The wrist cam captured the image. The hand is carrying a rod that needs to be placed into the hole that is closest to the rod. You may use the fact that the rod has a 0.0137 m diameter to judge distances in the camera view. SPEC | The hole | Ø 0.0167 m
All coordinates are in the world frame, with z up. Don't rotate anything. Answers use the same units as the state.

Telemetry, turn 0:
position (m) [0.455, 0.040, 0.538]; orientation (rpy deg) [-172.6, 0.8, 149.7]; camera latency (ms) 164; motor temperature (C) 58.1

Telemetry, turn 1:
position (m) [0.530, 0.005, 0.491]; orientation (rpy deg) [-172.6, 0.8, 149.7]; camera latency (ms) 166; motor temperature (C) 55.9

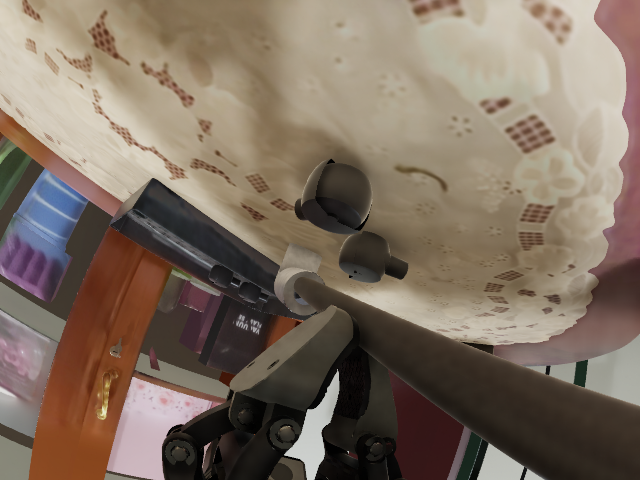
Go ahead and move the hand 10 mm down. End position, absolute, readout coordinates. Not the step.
[0.530, 0.005, 0.481]
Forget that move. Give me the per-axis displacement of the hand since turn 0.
[0.075, -0.035, -0.047]
